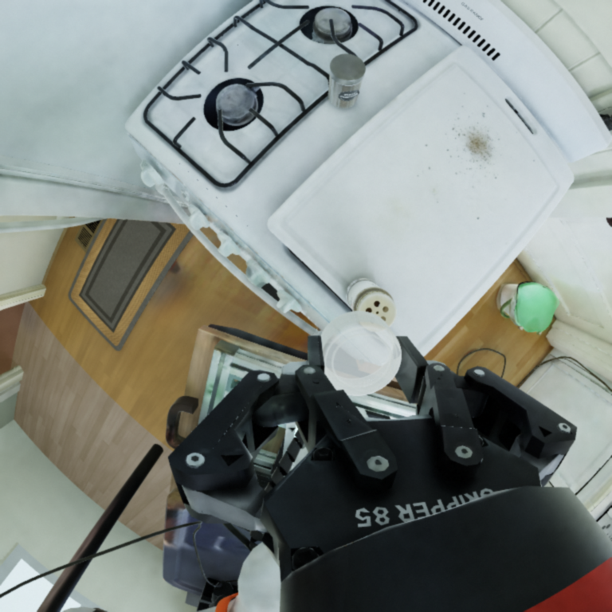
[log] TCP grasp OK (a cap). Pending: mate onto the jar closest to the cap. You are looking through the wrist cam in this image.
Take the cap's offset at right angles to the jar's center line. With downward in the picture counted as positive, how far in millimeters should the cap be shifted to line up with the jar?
+9.2 mm

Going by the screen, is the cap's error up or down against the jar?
The error is up on the screen.

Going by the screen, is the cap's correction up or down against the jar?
The correction is down on the screen.

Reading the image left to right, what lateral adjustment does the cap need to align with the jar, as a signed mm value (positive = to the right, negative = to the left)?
+36.8 mm

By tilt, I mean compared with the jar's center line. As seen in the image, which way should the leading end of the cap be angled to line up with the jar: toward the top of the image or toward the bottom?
bottom

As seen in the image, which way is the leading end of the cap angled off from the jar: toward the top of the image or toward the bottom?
top
